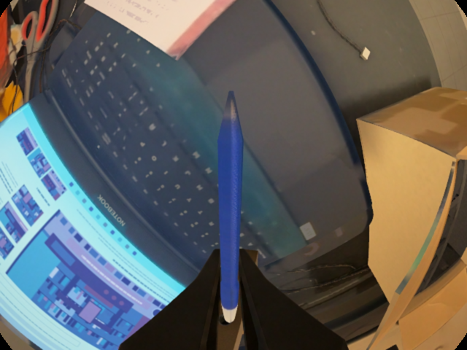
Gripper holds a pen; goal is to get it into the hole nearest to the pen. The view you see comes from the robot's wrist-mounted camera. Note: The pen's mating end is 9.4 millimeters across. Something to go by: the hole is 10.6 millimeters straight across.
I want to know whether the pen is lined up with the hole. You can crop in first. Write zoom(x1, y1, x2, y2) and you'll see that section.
zoom(150, 250, 250, 350)
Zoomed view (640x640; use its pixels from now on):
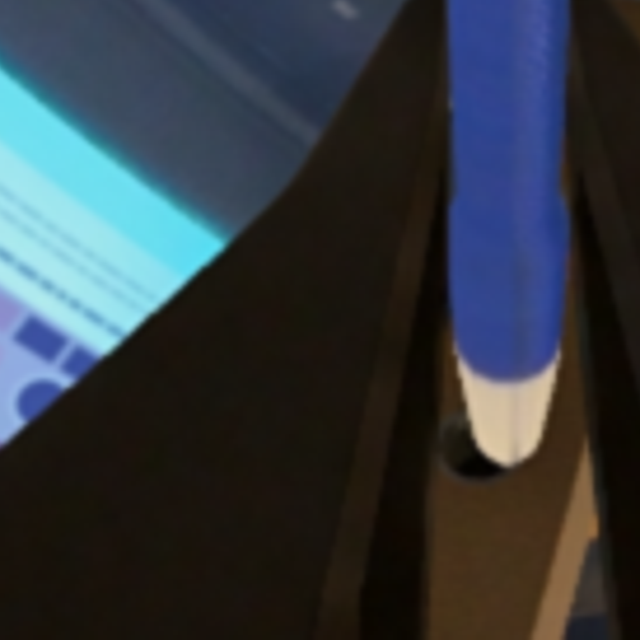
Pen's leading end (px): (507, 456)
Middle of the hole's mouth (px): (478, 445)
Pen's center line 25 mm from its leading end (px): (507, 378)
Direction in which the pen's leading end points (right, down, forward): [-0.01, 0.92, 0.40]
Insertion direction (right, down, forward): [0.05, 0.91, 0.40]
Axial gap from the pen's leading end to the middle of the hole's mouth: 0.3 mm
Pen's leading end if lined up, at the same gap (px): (478, 445)
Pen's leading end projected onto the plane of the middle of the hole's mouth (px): (507, 457)
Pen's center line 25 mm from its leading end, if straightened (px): (493, 378)
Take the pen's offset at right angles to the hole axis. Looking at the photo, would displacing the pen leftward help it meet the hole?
Yes
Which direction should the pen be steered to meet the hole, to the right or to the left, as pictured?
It should be steered to the left.
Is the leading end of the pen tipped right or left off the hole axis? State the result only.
Left
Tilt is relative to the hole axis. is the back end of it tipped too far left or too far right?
right
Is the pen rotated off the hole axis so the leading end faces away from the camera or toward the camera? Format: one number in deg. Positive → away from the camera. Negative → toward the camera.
1
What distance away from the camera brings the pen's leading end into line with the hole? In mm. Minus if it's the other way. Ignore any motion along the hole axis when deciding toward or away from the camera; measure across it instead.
2.5
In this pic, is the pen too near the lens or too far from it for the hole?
Too near
